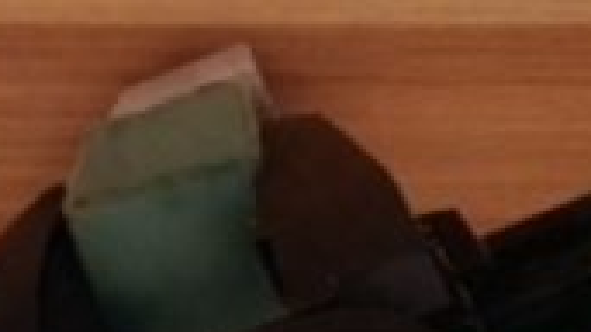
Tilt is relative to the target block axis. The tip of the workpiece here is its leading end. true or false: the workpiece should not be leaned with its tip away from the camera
false

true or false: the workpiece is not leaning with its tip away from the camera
true

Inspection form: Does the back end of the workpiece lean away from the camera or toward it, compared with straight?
The back end leans 9° away from the camera.

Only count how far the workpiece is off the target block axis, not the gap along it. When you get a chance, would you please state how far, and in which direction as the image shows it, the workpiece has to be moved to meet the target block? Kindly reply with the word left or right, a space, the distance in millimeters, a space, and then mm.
right 3.5 mm

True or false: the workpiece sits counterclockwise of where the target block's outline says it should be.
False.

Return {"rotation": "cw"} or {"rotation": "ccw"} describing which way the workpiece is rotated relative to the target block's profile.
{"rotation": "cw"}

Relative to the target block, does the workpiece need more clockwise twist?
No.

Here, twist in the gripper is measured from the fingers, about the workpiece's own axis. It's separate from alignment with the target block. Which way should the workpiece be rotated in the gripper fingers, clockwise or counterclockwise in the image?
Counterclockwise

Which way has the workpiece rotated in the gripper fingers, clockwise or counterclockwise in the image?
Clockwise
